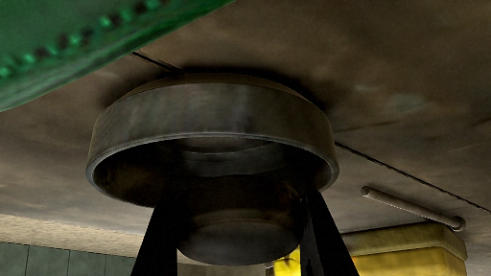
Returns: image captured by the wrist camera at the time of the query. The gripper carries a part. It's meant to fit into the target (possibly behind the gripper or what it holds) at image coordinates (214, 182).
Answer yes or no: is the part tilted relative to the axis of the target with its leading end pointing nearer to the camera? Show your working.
If it were straight, the part would be seen about 75° from end-on
It's seen about 64° from end-on
Its back end leans 75 - 64 = 11° nearer to the camera, so its leading end points further from the camera
=> No

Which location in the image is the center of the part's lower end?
x=237, y=204

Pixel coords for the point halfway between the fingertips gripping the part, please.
x=237, y=202

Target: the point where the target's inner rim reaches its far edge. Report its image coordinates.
x=216, y=212

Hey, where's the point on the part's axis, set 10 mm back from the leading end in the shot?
x=238, y=241

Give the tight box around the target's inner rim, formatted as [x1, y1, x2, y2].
[94, 137, 331, 212]

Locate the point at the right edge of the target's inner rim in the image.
x=330, y=180

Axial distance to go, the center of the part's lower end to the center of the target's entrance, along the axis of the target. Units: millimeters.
5.6 mm

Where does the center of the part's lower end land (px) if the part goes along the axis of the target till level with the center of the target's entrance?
x=236, y=183

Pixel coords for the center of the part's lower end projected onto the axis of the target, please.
x=214, y=203

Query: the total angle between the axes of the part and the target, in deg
11
